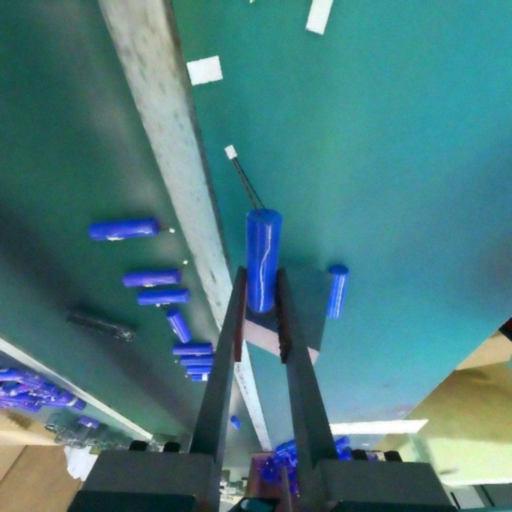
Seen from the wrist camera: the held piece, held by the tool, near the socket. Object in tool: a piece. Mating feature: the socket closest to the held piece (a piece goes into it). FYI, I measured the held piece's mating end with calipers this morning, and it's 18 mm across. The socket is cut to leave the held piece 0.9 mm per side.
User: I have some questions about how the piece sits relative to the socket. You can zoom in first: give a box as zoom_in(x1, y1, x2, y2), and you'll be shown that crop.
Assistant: zoom_in(190, 220, 330, 360)
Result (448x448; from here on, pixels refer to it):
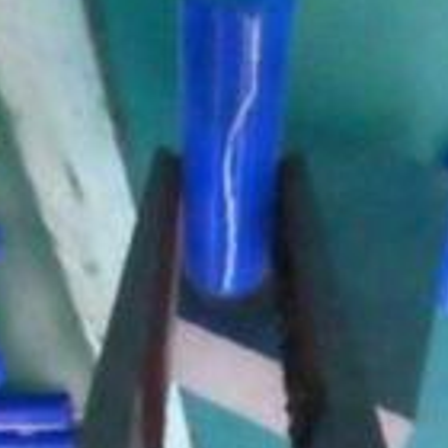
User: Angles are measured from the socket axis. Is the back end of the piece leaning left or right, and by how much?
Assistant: Left, 3°
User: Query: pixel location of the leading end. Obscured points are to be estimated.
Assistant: [225, 265]
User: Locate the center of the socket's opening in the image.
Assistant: [234, 276]
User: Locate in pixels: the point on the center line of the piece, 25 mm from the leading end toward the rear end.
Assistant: [228, 182]
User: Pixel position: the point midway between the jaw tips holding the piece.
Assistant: [227, 191]
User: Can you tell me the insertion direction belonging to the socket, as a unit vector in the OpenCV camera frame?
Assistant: [-0.07, 0.81, 0.59]
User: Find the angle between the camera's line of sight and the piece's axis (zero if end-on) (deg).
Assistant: 40
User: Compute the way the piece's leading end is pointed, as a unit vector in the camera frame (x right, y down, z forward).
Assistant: [-0.01, 0.80, 0.60]
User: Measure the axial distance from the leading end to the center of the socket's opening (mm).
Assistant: 3.4
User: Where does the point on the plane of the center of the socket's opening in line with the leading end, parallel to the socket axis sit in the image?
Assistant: [223, 275]
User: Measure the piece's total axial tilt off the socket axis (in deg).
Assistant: 3
